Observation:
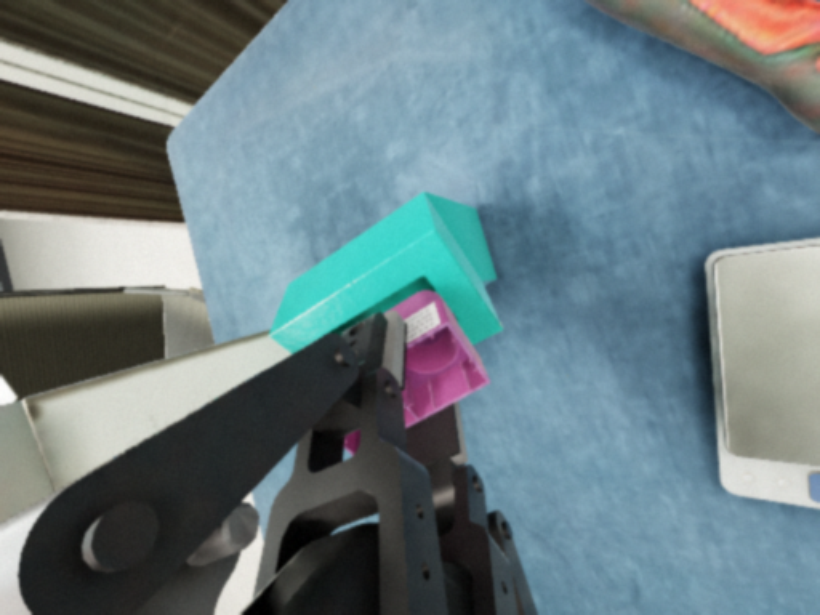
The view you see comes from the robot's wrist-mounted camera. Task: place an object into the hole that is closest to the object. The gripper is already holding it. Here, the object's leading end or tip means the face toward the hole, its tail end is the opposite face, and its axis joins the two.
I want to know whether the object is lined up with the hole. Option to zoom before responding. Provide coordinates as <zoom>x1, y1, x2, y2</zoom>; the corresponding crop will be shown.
<zoom>270, 170, 580, 480</zoom>
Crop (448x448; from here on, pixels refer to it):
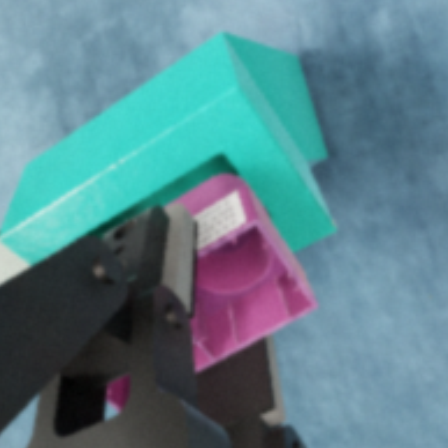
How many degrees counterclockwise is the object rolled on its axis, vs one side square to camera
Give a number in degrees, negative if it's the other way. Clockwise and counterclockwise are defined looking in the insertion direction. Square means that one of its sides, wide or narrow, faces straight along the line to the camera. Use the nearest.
31.2
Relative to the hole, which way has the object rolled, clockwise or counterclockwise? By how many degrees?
1.5° clockwise
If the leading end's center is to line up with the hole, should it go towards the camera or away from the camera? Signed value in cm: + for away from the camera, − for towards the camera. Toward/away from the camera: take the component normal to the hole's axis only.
0.35
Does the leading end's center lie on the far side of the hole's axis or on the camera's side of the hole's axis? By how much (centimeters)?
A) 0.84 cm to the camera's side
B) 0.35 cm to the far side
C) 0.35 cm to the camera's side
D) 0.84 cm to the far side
C
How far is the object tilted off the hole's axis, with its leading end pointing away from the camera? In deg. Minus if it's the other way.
9.9
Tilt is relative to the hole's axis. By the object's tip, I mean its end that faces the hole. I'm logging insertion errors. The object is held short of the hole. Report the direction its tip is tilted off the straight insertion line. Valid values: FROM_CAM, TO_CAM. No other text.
FROM_CAM
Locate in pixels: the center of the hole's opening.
(168, 233)
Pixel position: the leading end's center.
(177, 245)
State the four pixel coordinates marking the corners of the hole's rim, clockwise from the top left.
(63, 246), (222, 151), (274, 219), (125, 299)
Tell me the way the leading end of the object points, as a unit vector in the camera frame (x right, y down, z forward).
[-0.08, -0.45, 0.89]
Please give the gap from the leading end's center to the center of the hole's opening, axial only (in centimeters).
1.03
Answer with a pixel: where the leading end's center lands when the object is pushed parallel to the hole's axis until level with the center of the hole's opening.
(176, 224)
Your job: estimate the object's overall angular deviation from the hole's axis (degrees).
9.9
